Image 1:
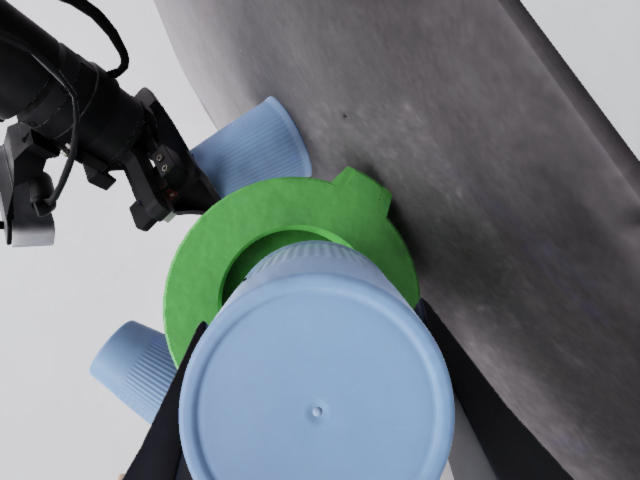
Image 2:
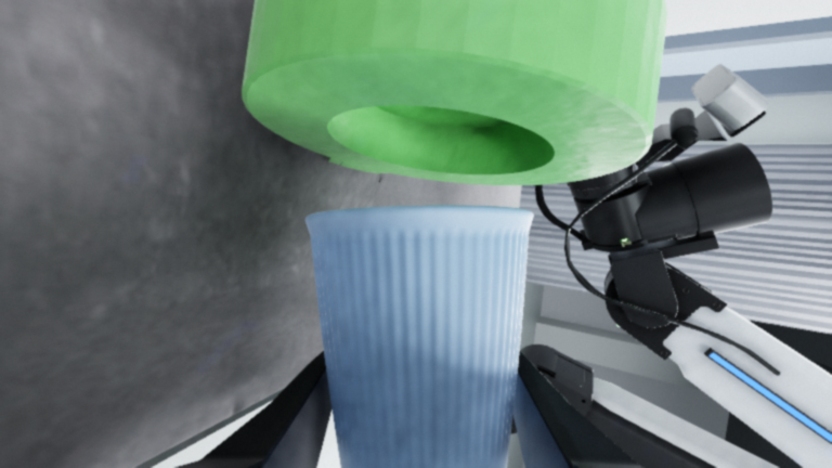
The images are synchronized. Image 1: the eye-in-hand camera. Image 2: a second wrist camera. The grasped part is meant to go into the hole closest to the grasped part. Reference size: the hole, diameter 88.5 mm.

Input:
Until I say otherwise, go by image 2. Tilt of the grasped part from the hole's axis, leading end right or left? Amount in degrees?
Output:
Left, 9 deg

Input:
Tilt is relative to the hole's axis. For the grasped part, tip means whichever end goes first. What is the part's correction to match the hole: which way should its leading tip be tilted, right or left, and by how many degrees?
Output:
Right, 9 degrees

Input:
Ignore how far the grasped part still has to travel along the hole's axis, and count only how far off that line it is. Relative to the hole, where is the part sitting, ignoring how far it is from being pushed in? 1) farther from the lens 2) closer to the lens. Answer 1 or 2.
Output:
2
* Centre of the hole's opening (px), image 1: [299, 303]
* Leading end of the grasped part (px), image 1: [315, 325]
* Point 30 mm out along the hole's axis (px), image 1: [306, 308]
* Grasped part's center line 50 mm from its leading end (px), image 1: [316, 349]
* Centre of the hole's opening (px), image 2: [438, 149]
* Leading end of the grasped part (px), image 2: [418, 216]
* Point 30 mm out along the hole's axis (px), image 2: [428, 222]
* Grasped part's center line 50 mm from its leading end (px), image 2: [421, 348]
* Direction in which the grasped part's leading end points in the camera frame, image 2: [-0.02, -1.00, 0.03]
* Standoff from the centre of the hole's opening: 28.6 mm
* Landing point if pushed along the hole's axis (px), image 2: [428, 142]
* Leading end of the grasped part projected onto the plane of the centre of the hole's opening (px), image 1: [307, 318]
